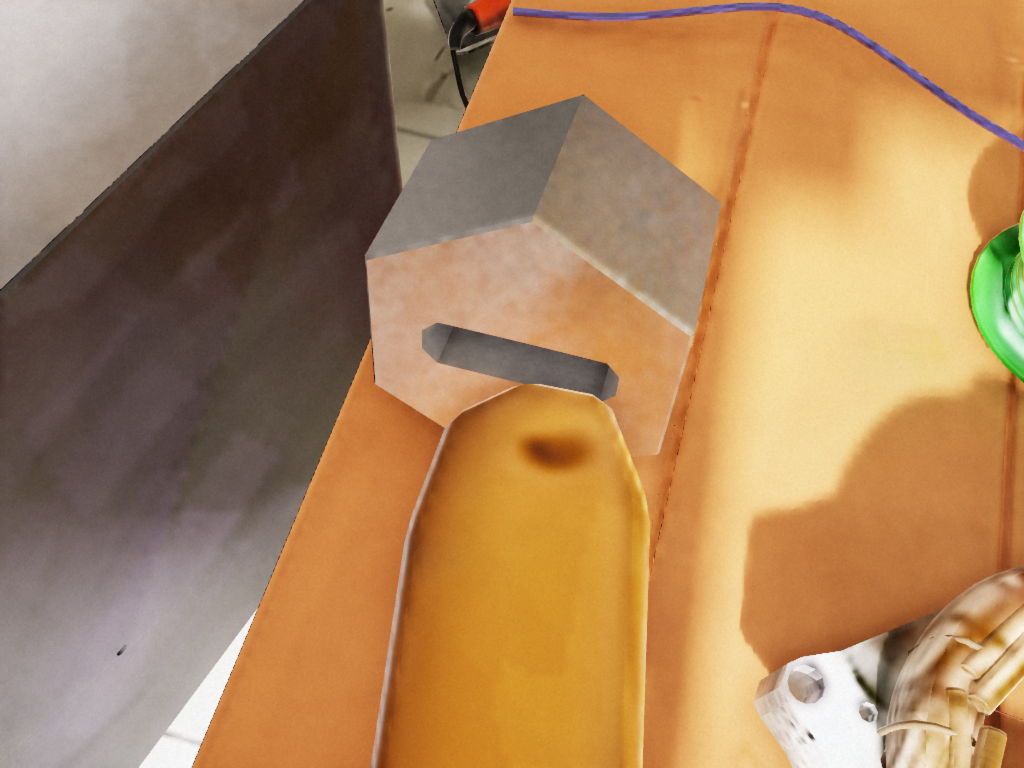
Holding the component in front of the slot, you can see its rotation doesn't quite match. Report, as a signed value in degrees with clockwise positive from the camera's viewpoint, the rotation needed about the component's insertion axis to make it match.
+9 degrees

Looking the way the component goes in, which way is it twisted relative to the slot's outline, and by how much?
Counterclockwise, 9°

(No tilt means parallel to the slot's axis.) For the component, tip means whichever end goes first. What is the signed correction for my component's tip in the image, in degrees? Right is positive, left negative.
9°

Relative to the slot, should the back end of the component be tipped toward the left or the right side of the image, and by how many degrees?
Toward the left side, 9 degrees

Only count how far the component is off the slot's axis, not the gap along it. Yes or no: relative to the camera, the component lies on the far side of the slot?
No

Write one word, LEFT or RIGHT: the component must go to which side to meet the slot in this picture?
LEFT

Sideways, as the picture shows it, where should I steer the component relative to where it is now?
Further left
